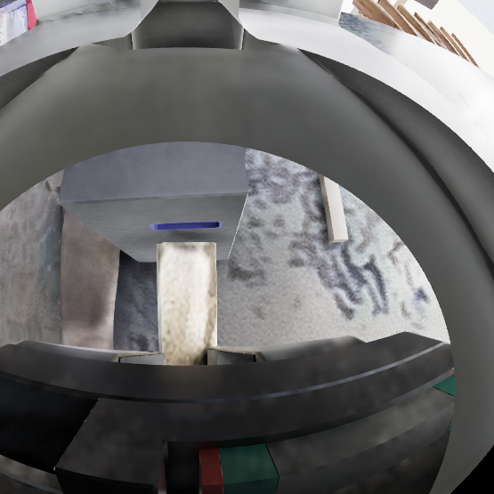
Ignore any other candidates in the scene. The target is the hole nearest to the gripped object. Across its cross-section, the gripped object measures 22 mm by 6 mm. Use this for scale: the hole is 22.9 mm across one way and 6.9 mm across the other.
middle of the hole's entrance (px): (185, 225)
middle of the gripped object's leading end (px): (186, 242)
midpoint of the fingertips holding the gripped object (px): (186, 362)
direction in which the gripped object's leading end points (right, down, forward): [-0.02, -0.99, 0.14]
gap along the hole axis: 3.8 mm
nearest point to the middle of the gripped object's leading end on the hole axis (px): (186, 236)
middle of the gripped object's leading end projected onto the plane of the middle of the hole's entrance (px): (186, 232)

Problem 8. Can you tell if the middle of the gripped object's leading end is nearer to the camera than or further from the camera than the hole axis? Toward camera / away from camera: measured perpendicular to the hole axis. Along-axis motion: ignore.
further

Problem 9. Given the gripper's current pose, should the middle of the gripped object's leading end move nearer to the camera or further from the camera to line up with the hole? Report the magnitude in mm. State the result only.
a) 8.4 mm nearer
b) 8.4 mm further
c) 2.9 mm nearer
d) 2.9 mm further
a

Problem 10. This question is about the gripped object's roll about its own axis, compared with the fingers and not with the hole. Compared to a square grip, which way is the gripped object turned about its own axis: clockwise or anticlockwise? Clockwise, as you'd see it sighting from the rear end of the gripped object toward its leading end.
clockwise

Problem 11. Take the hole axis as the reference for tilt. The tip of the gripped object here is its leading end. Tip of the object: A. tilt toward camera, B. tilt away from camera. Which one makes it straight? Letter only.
B

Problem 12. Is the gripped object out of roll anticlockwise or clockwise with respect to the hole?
clockwise

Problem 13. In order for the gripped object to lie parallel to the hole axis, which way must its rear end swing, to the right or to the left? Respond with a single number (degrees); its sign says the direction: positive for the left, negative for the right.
0

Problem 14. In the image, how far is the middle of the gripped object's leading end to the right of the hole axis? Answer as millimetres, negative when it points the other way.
0.2
